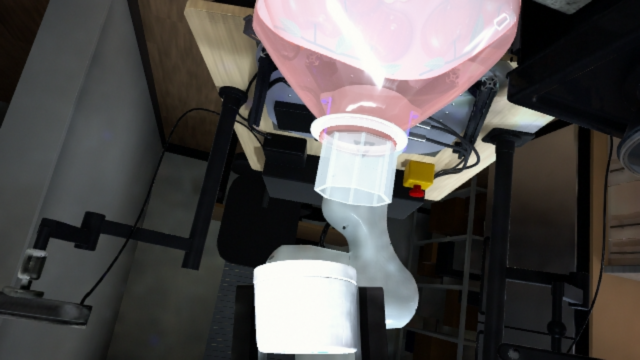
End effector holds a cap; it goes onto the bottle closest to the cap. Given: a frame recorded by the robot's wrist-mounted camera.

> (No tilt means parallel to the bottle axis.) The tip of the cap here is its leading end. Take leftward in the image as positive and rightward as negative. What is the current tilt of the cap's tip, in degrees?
10°

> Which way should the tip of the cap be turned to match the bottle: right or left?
Right

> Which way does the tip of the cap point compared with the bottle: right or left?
Left

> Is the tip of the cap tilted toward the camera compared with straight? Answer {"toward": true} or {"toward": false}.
{"toward": false}

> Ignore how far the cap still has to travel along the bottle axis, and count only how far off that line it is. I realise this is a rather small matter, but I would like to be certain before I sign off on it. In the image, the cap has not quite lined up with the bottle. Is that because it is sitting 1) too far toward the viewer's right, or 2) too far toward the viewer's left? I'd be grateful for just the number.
2

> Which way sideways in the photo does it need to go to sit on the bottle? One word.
right
